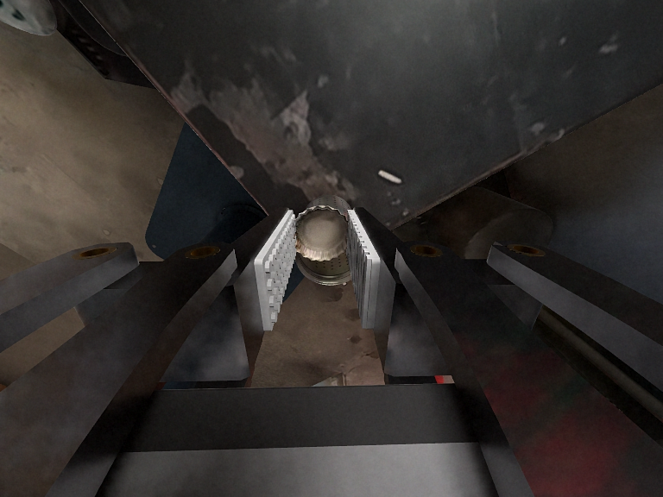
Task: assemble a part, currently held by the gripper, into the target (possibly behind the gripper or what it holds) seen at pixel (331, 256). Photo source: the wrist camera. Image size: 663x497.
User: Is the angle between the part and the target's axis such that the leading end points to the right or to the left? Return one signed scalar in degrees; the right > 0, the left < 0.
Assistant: 1
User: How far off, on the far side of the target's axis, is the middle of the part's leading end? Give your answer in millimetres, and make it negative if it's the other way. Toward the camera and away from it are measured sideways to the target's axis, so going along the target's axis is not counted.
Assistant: -16.2
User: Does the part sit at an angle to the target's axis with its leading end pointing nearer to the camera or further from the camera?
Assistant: nearer
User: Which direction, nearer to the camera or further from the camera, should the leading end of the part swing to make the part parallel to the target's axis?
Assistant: further
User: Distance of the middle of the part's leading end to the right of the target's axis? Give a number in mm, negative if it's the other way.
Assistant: -4.3
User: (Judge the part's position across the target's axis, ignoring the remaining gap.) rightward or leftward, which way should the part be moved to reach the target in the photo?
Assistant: rightward
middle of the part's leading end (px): (321, 229)
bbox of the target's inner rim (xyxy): [296, 224, 366, 284]
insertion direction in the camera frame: [-0.04, -0.49, 0.87]
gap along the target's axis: 1.3 mm
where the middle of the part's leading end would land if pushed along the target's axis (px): (321, 228)
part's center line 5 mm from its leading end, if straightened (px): (321, 234)
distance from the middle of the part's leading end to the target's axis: 16.8 mm
